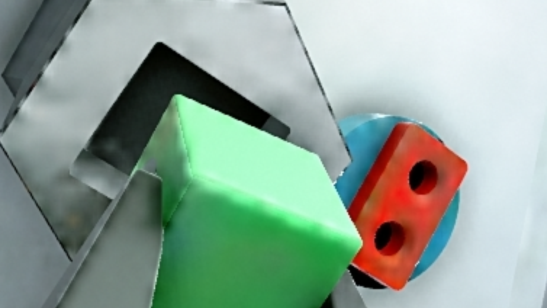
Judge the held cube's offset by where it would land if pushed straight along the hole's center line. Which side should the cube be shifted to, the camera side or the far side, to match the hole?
The camera side, 2 mm.
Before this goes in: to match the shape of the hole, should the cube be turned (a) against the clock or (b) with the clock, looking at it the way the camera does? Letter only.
b
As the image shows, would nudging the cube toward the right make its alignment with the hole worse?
Yes
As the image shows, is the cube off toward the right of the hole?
Yes
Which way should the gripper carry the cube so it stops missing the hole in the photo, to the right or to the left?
It should carry it to the left.
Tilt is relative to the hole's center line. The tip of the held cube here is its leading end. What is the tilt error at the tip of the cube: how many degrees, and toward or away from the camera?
7° toward the camera
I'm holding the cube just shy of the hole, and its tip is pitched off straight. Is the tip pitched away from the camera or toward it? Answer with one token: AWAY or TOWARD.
TOWARD
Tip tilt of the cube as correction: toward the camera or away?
As correction, the tip should be tilted 7° away from the camera.
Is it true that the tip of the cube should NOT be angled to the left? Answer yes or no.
yes
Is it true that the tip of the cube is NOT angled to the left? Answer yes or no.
no
